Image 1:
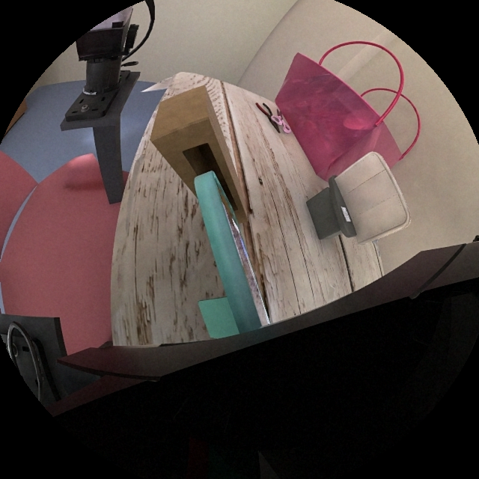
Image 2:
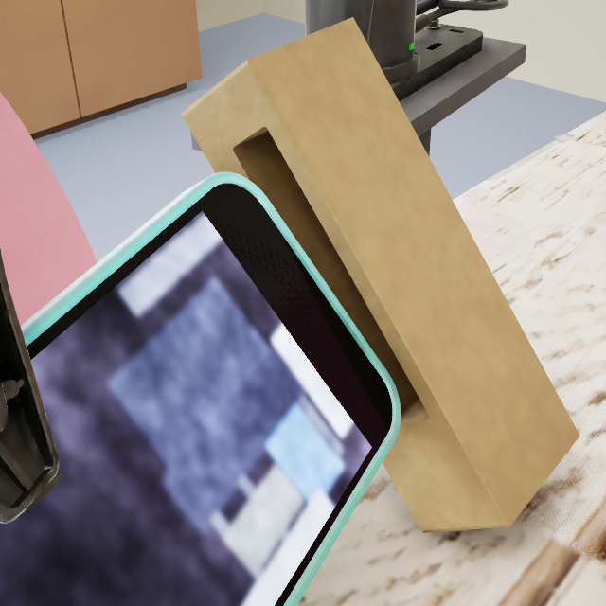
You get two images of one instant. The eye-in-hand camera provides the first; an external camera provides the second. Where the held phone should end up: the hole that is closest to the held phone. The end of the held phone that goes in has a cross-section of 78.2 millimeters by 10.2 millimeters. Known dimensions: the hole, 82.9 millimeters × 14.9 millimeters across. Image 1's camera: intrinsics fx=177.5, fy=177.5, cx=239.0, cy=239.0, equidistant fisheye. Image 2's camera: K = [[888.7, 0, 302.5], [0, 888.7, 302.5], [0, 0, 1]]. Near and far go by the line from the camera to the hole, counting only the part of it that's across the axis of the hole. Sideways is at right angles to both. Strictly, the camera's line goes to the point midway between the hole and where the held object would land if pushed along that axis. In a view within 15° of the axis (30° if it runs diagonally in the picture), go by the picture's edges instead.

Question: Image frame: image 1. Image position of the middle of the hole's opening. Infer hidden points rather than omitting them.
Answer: [216, 187]
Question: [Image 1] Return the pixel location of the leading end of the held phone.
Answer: [217, 194]
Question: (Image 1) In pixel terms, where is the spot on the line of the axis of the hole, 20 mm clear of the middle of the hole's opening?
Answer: [220, 212]
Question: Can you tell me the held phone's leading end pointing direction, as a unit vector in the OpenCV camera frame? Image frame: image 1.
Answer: [-0.30, -0.94, 0.16]
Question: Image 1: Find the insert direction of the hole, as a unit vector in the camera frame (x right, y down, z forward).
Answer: [-0.17, -0.94, 0.30]
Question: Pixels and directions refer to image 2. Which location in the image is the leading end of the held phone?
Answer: [316, 292]
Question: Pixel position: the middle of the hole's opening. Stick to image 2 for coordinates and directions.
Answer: [330, 283]
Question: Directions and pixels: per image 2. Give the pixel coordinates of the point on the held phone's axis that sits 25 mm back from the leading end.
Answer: [266, 350]
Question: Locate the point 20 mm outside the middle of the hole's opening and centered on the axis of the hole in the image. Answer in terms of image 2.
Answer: [280, 319]
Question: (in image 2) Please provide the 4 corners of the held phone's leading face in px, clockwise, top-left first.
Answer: [228, 193], [255, 177], [400, 387], [370, 395]
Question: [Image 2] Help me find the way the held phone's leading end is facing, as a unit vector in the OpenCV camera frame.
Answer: [0.46, -0.54, 0.70]
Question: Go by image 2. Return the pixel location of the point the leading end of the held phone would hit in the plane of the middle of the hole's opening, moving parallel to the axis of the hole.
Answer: [329, 282]
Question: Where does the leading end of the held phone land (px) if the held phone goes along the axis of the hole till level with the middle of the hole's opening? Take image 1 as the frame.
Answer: [216, 187]
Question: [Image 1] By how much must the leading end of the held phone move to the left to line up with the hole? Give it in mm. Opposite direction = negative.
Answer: 0
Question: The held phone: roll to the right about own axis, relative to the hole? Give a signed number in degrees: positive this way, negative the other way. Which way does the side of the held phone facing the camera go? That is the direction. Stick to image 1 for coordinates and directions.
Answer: 2
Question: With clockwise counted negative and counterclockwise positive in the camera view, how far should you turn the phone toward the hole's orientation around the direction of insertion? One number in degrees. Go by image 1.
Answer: +2°
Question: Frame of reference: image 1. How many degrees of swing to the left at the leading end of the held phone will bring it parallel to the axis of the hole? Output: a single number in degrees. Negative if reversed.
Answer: -8
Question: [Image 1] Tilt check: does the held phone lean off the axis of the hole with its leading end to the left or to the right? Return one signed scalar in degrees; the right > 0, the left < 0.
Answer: -8
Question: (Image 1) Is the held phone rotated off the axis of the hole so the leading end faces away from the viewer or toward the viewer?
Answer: Toward
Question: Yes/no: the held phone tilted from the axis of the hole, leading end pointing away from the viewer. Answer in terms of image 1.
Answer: No
